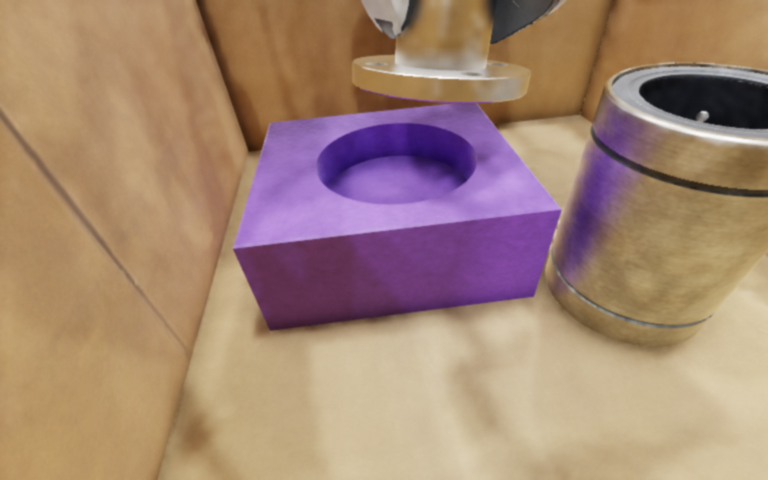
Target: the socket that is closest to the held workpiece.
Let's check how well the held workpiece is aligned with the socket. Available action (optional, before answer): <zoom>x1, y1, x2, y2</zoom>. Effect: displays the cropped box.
<zoom>160, 0, 580, 420</zoom>
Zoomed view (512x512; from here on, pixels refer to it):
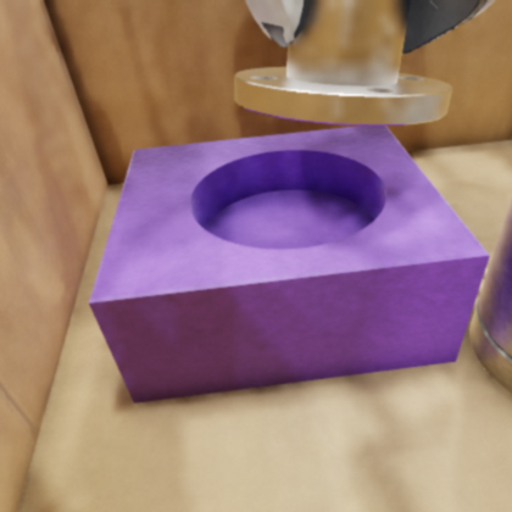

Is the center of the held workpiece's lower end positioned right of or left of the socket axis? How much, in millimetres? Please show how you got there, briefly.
Lower end at (338, 103), socket at (287, 191)
Gap along the axis ≈ 25.8 mm
Pushed straight in, it lands at (335, 190)
Its miss has a component of 48.5 px right
Scale that way ≈ 3.29 px/mm
Offset = 48.5 / 3.29 = 14.7 mm
So: right, 14.7 mm

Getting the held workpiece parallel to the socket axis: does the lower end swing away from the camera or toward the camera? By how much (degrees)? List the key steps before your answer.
Lower end at (338, 103)
20 mm back along its center line: (347, 15)
If it were straight, that would be at (341, 16)
The difference has a component of 3.0 px away from the camera
At about 0.89 px/mm, that's 3.0 / 0.89 = 3.4 mm
Its back end leans asin(3.4 / 20) = 10° that way, so its lower end points toward the camera
So: away, 10 degrees

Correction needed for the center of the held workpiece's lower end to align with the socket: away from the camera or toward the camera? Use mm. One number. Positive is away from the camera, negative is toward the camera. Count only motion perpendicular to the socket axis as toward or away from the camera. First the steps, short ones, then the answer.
Lower end at (338, 103), socket at (287, 191)
Gap along the axis ≈ 25.8 mm
Pushed straight in, it lands at (335, 190)
Its miss has a component of 0.3 px toward the camera
Scale that way ≈ 1.62 px/mm
Offset = 0.3 / 1.62 = 0.2 mm
So: 0.2

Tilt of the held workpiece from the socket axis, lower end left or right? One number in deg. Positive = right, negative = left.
-5

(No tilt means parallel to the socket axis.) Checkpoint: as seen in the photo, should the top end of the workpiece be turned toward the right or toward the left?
left

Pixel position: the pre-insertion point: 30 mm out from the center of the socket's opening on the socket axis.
(282, 89)
